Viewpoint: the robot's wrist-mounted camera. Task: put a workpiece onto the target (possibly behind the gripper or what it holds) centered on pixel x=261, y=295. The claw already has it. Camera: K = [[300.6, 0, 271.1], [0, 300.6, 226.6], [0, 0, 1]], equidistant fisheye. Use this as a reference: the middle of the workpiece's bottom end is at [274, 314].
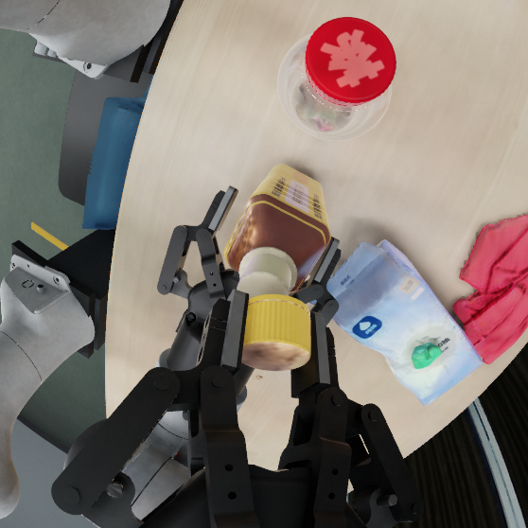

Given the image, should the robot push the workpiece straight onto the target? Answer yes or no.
No. Swing the workpiece's rear end 7° left and 21° toward the camera, pivoting on its leading end. Move the workpiece 7.8 mm left and 1.6 mm toward the camera. Then slide it straight on.
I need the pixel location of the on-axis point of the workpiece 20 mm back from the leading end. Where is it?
[272, 353]
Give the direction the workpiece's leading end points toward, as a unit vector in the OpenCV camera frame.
[0.05, -0.66, 0.75]
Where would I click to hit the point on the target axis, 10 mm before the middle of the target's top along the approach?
[258, 307]
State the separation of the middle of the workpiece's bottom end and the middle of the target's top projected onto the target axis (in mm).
10.0 mm
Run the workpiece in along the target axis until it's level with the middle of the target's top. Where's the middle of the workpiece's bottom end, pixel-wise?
[277, 301]
